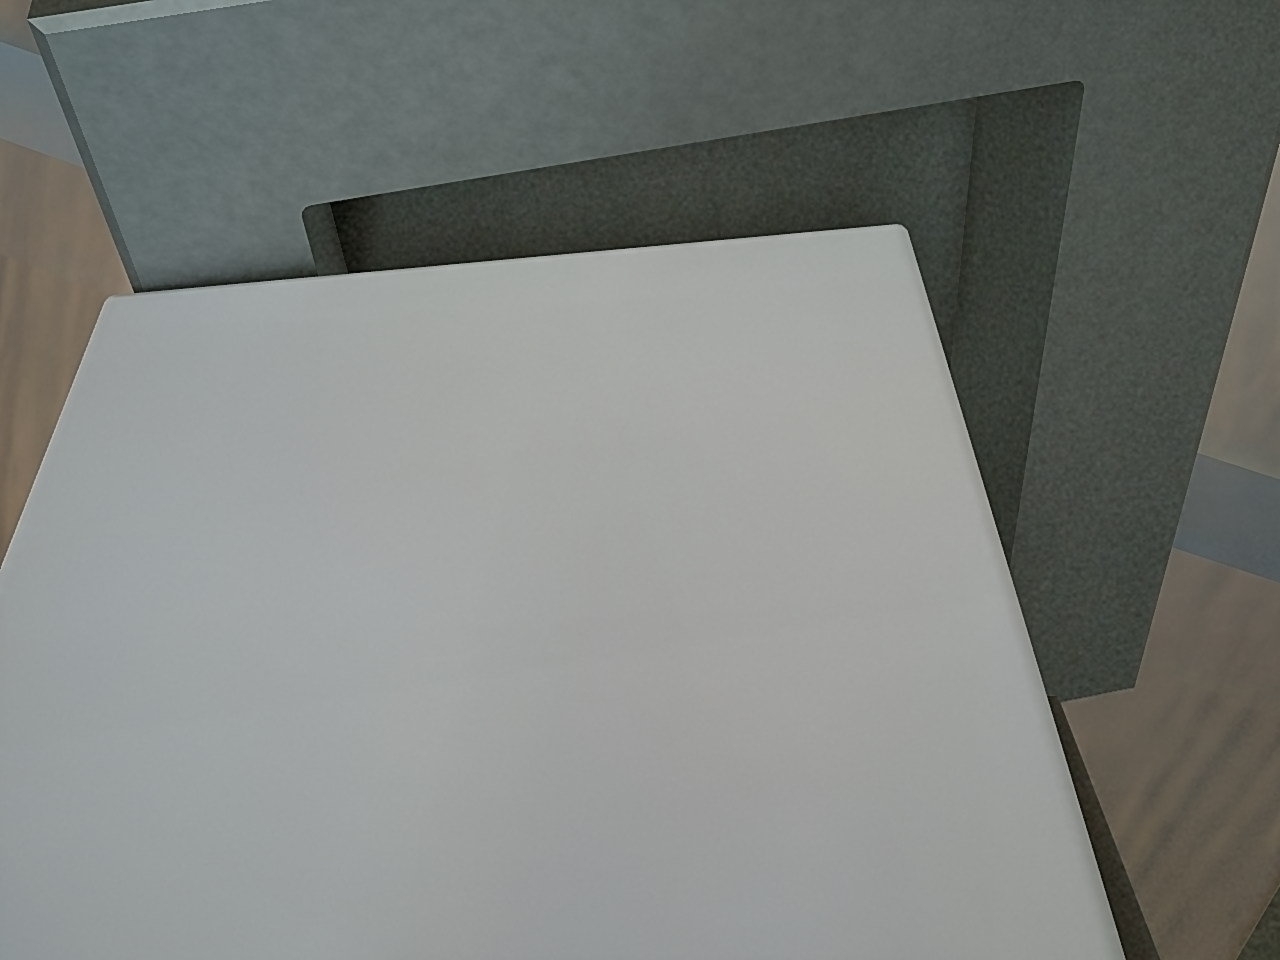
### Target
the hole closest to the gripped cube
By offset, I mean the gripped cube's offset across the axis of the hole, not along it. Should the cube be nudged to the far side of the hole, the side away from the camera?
No
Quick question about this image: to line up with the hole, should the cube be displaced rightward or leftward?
It should be displaced rightward.
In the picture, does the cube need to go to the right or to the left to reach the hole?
It needs to go to the right.
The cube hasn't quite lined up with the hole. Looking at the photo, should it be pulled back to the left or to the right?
It should be pulled back to the right.
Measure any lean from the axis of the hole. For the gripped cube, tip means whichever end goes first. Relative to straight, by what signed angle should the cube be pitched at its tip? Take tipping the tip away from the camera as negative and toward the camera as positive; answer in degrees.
+2°
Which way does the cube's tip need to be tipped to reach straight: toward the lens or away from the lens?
Toward the lens, by 2°.
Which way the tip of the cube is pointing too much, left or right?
It points too much to the right.
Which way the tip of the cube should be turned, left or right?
It should be turned to the left.
